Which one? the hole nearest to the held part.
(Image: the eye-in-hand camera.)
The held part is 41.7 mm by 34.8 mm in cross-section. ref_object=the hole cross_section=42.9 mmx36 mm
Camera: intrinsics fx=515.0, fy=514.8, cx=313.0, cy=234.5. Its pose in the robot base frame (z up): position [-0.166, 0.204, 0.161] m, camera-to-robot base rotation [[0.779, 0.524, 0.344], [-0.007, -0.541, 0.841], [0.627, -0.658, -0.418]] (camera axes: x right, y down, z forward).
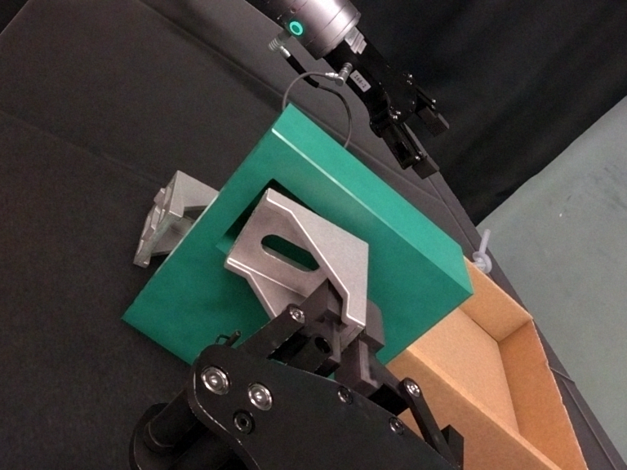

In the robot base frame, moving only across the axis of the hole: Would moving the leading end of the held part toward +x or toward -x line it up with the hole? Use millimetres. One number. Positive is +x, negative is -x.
-1.2
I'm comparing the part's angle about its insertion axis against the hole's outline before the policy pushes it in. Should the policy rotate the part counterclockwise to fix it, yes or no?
No.
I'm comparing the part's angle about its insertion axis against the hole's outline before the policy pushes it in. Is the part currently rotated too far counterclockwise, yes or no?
Yes.
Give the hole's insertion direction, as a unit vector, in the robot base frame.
[0.16, 0.99, 0.00]
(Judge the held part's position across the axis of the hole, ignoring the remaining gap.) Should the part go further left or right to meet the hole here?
left
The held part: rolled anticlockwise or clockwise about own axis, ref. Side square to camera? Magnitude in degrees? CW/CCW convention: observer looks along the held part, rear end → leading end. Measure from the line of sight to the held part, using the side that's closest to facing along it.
18 degrees clockwise
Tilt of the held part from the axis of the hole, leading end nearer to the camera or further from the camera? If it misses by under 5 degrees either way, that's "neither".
Nearer
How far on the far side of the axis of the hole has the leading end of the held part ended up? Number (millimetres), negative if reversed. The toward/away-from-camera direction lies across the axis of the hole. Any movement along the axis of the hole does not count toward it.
-4.0
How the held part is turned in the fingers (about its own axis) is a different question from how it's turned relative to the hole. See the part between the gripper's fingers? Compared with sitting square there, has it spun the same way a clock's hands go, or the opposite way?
It has spun the opposite way to a clock's hands, by 8°.
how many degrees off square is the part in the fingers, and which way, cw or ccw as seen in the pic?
8° ccw
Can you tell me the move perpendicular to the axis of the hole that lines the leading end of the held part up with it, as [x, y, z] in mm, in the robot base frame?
[-1.2, 0.2, -4.8]
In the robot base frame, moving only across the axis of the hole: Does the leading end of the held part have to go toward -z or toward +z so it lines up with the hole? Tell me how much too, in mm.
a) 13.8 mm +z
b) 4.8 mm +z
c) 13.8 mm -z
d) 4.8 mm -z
d
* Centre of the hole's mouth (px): (289, 248)
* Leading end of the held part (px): (298, 246)
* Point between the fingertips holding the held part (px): (337, 305)
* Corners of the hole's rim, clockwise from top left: (272, 177), (366, 251), (304, 311), (214, 245)
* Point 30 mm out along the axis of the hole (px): (274, 294)
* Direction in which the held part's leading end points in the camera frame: [0.12, -0.59, 0.80]
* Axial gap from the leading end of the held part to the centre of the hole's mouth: 3.2 mm
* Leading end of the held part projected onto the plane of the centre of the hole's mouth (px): (299, 242)
